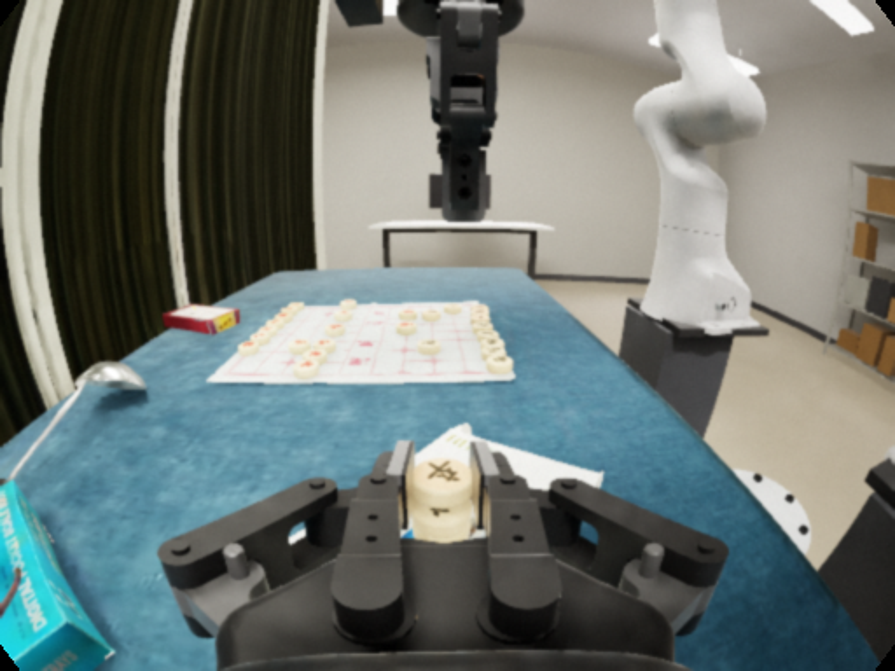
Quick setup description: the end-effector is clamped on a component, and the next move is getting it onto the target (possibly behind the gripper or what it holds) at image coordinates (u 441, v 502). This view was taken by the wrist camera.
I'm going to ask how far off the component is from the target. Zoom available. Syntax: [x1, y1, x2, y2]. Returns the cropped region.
[350, 400, 530, 580]
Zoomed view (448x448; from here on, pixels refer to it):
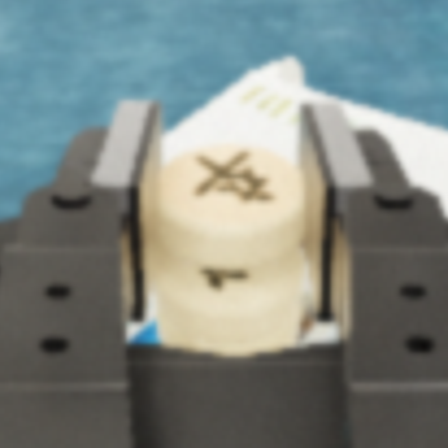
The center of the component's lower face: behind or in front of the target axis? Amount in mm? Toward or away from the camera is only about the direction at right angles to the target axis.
Behind, 4 mm
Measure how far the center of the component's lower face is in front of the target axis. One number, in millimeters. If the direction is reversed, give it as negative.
-4
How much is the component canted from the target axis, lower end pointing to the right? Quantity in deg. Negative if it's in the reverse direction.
-1
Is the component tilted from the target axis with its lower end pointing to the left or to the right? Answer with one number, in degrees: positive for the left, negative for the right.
1
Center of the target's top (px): [227, 254]
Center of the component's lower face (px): [230, 227]
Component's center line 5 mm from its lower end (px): [230, 204]
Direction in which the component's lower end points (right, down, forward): [-0.01, 0.97, 0.25]
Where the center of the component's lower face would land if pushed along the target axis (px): [230, 238]
